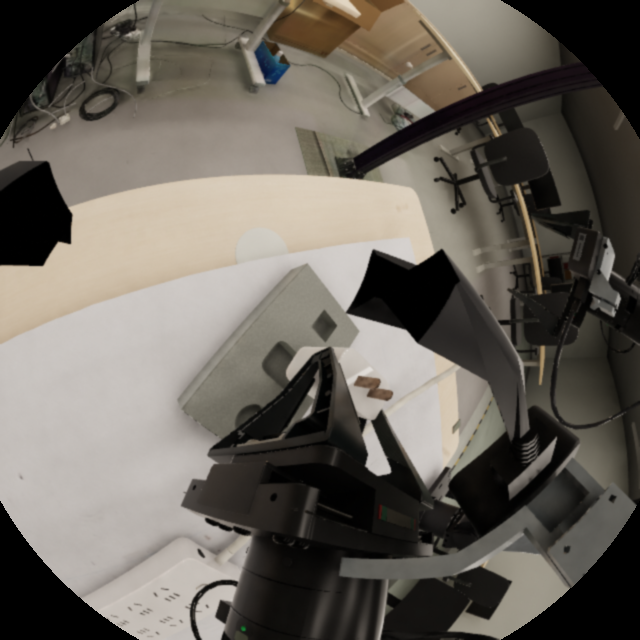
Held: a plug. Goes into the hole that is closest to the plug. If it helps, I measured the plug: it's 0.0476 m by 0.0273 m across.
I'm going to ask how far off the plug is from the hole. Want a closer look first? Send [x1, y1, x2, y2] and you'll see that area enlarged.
[180, 250, 420, 490]
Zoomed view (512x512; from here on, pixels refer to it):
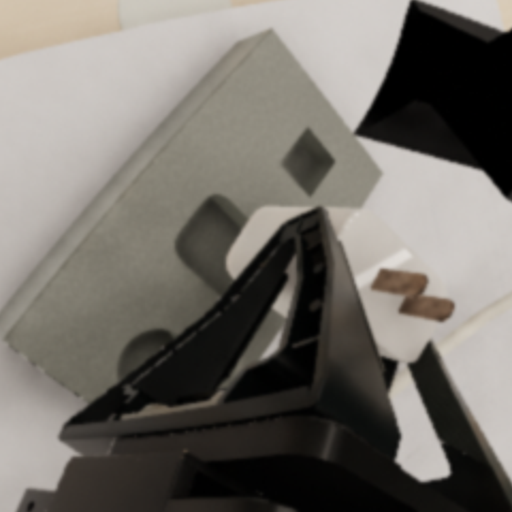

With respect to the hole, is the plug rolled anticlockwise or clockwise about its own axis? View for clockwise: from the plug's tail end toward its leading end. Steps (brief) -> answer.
Across its leading end, its midline runs from (267, 304) to (306, 240)
Matched to the hole, that would run from (265, 303) to (308, 241)
So it's rolled about 5° anticlockwise
Final answer: Anticlockwise

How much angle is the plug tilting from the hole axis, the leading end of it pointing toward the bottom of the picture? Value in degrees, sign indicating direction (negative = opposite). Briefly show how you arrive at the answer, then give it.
Leading end at (287, 272)
50 mm back along its center line: (393, 291)
If it were straight, that would be at (398, 296)
The difference has a component of 3.5 px toward the top of the picture
At about 3.75 px/mm, that's 3.5 / 3.75 = 0.9 mm
Its tail end leans asin(0.9 / 50) = 1° that way, so its leading end points toward the bottom of the picture
Final answer: 1

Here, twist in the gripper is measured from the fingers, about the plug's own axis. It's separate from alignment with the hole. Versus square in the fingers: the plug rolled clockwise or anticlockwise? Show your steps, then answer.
Across its leading end, its midline runs from (267, 304) to (306, 240)
Square in the fingers, that would run from (265, 303) to (308, 242)
So it's rolled about 5° anticlockwise
Final answer: Anticlockwise

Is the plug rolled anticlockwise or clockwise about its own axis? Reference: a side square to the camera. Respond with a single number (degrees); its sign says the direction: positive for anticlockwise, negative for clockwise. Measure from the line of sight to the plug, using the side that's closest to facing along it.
-23

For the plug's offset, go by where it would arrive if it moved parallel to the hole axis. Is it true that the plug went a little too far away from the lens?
Yes

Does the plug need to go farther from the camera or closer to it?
Closer to the camera, by 7.8 mm.

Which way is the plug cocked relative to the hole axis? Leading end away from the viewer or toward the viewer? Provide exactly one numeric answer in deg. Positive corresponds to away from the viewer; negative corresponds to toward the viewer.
3

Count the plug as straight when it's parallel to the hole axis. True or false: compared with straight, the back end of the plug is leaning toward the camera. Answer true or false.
true

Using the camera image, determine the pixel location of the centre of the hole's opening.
(237, 259)

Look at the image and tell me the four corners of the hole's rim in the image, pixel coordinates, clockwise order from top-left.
(216, 185), (297, 269), (257, 327), (166, 247)

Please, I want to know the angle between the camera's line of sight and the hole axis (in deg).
32°

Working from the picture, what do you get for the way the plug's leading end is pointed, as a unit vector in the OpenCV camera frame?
[-0.57, 0.07, 0.81]

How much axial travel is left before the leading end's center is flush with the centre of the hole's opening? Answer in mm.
20.4 mm

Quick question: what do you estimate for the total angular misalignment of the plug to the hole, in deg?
3°
